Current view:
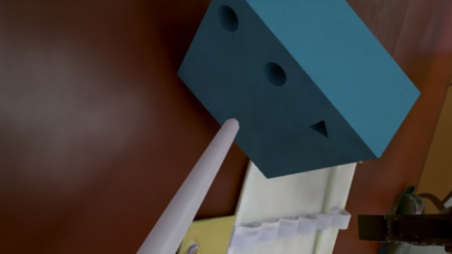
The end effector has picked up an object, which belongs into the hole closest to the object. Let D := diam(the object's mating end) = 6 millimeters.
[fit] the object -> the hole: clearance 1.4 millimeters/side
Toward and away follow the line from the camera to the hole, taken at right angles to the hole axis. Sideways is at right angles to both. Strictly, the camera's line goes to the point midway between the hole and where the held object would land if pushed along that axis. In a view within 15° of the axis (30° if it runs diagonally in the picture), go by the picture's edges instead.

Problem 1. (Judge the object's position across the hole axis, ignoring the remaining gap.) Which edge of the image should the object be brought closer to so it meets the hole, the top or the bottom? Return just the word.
top

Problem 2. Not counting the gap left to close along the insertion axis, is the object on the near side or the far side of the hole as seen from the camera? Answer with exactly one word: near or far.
far

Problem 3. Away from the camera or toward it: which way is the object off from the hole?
away

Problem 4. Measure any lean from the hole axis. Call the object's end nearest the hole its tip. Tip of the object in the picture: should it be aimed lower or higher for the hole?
lower

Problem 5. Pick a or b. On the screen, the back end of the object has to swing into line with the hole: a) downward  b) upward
b

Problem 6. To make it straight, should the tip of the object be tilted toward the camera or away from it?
The tip should be tilted 9° toward the camera.

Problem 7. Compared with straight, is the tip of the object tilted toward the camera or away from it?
The tip is tilted 9° away from the camera.

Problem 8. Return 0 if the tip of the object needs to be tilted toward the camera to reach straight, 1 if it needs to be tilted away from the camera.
0
